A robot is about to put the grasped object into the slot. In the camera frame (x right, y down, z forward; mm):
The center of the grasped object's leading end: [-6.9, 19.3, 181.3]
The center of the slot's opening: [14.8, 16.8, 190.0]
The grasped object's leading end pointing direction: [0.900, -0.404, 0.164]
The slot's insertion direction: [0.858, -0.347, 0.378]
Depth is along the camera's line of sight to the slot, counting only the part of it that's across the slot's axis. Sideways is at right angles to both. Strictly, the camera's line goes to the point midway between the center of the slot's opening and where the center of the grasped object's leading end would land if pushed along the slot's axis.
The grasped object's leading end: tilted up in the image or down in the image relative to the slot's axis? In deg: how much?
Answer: Up, 1°
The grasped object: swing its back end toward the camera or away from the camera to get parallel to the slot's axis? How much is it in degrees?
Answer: Toward, 13°
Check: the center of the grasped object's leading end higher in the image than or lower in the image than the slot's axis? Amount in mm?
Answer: Higher, 5.7 mm
